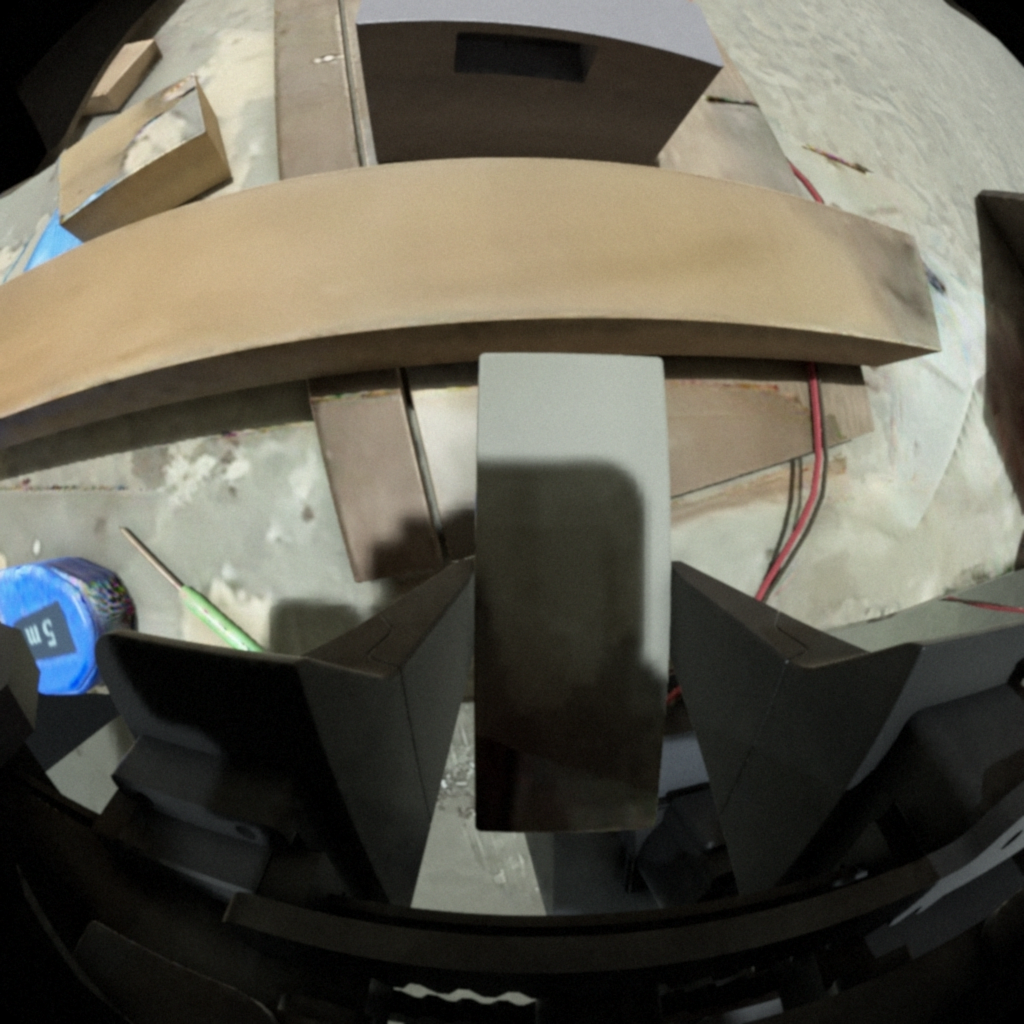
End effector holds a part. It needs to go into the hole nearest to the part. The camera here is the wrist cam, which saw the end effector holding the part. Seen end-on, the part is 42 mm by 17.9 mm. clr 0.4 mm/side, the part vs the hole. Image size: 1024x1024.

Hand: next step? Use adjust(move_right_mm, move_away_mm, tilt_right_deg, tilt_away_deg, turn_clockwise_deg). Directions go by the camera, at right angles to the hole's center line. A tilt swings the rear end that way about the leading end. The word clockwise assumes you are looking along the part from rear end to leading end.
adjust(-6.6, -4.3, 1, 9, 10)
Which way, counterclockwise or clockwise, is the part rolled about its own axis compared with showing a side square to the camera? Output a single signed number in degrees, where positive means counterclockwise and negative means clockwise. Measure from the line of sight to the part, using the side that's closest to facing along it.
-5
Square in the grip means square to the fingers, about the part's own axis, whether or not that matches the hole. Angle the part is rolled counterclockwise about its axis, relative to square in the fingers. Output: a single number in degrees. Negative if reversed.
0
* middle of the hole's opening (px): (524, 56)
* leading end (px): (569, 366)
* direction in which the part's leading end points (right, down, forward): [0.01, -1.00, 0.09]
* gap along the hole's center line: 105.8 mm
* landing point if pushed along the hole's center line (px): (546, 64)
